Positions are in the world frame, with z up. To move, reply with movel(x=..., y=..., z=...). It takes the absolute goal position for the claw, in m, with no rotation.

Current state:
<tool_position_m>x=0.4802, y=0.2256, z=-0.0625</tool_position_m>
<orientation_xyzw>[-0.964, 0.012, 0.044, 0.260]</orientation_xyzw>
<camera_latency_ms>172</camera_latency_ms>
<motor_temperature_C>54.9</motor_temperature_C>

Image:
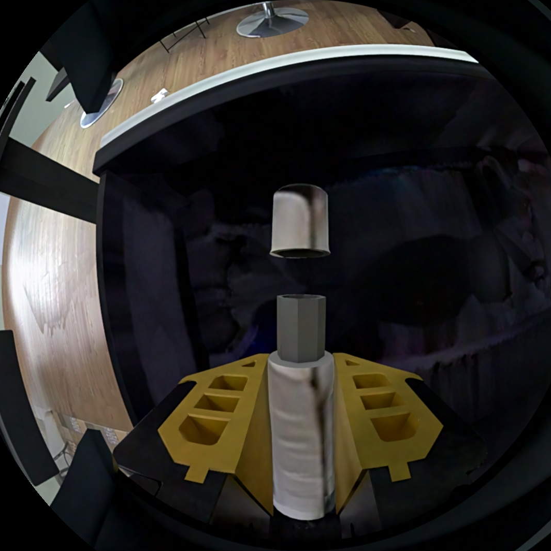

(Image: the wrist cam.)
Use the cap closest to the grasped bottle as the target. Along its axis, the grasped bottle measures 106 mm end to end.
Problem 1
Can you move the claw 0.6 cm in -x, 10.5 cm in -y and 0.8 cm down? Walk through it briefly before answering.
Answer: Now at x=0.4802, y=0.2256, z=-0.0625
Move by x=-0.0060, y=-0.1050, z=-0.0080
x: 0.4802 - 0.0060 = 0.4742
y: 0.2256 - 0.1050 = 0.1206
z: -0.0625 - 0.0080 = -0.0705
Final answer: movel(x=0.4742, y=0.1206, z=-0.0705)
